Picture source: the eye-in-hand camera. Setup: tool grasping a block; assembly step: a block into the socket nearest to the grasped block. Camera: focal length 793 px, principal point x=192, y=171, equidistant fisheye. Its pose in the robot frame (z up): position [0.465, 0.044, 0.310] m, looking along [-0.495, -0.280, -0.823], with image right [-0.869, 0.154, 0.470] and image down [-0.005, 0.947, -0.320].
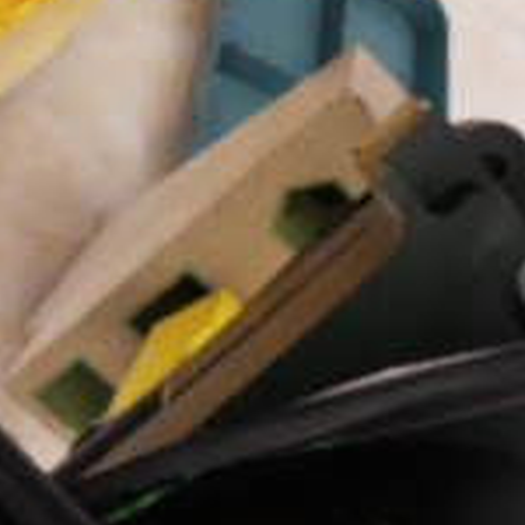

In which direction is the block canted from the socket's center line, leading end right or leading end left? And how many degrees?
0°
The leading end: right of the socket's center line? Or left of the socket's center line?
Right
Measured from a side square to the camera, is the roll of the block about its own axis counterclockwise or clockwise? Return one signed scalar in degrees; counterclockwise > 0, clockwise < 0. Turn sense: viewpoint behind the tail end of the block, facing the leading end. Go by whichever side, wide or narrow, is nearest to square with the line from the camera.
-35
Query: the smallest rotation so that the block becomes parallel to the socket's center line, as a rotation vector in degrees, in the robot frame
[-1, 1, 0]
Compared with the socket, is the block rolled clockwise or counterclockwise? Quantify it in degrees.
9° clockwise
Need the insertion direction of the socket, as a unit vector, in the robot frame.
[-0.66, -0.60, -0.46]
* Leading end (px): x=213, y=336
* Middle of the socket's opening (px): x=187, y=326
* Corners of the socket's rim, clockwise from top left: x=127, y=321, x=188, y=272, x=251, y=330, x=187, y=375
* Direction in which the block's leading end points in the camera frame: [0.25, -0.40, 0.88]
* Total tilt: 1°
